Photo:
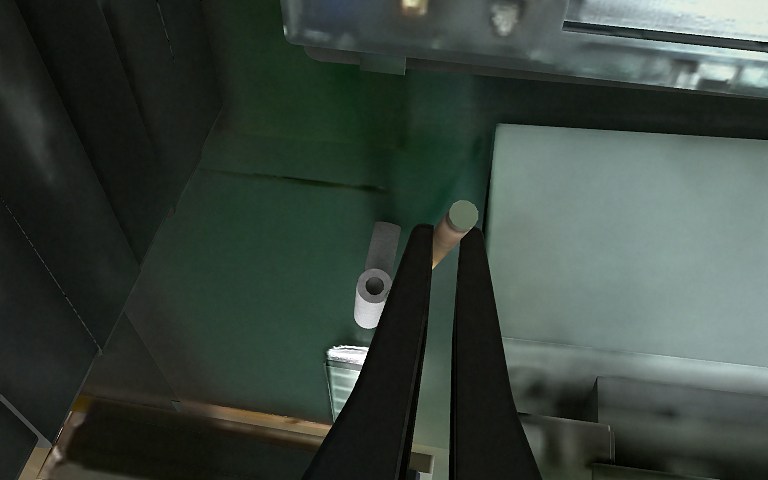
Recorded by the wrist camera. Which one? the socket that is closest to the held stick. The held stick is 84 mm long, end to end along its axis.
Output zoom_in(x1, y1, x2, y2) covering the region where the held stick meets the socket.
zoom_in(330, 260, 440, 370)
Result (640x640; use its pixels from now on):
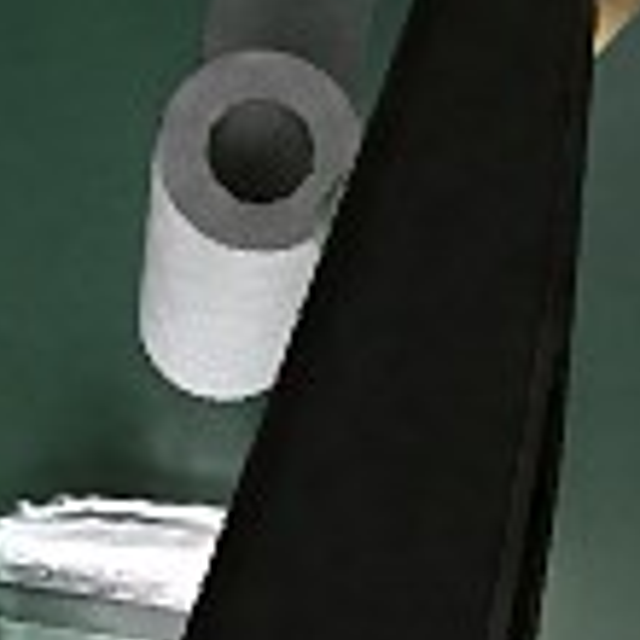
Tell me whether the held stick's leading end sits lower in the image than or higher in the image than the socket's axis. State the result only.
Lower
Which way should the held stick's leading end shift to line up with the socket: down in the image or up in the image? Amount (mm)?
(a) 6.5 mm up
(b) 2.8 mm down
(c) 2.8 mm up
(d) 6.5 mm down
a
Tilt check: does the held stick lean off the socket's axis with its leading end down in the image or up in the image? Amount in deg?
Hard to tell from this view: somewhere between 18.0° up and 50.0° down. A closer look or another angle would help.
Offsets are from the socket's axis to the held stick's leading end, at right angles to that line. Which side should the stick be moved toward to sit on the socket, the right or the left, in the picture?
left
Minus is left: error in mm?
4.2 mm
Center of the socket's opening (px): (260, 150)
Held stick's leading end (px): (360, 230)
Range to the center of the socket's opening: 19.9 cm
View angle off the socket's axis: 12.7°
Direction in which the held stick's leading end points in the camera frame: [-0.12, 0.25, 0.96]
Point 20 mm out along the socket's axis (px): (281, 58)
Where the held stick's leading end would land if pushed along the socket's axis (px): (343, 276)
